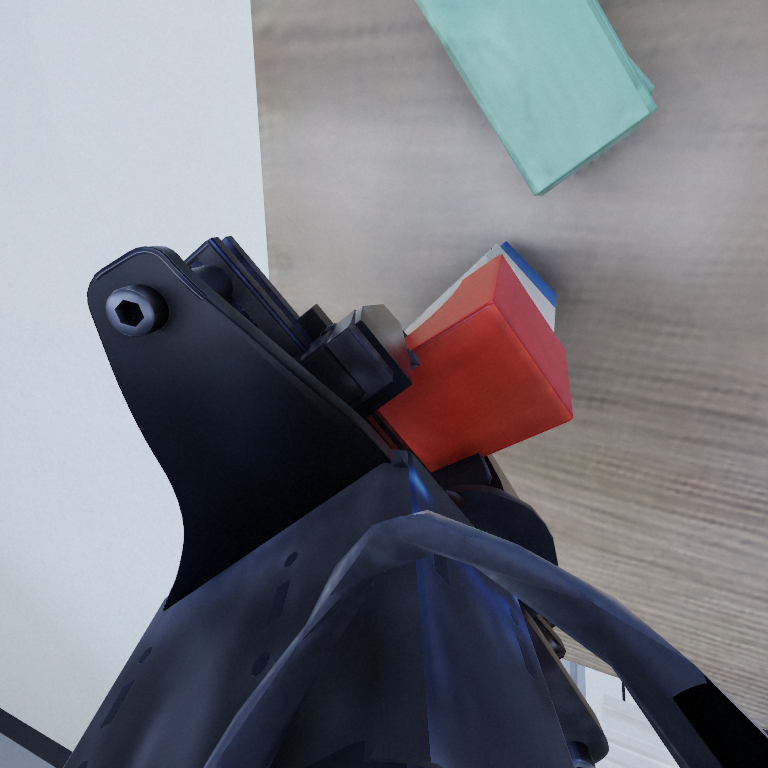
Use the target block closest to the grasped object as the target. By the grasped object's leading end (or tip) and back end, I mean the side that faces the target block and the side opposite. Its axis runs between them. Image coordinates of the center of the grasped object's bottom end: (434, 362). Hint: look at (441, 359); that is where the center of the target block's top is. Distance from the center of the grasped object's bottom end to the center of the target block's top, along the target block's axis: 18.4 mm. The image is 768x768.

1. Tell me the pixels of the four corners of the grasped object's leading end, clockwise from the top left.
(324, 372), (501, 252), (568, 349), (386, 441)
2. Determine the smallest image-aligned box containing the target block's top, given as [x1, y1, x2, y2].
[349, 253, 556, 444]
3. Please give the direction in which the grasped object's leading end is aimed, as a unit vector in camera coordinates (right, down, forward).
[0.27, -0.52, 0.81]
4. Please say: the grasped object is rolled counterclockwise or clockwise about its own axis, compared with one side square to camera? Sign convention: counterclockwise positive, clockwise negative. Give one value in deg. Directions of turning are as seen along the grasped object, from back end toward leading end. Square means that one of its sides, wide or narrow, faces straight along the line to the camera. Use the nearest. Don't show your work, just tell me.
-35
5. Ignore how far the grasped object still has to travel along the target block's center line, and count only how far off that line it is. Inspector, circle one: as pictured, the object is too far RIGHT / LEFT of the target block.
Right
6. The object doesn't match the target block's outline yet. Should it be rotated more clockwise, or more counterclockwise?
It should be rotated more counterclockwise.
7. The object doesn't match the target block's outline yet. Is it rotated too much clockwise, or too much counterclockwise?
It's rotated too much clockwise.
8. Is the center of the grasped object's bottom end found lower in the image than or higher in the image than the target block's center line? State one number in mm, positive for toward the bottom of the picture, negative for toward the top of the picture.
-6.1
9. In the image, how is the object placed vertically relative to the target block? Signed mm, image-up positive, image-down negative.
+6.1 mm
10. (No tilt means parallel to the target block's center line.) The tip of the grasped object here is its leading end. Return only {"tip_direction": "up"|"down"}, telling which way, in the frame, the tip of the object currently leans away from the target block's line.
{"tip_direction": "up"}
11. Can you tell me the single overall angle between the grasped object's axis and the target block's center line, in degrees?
10
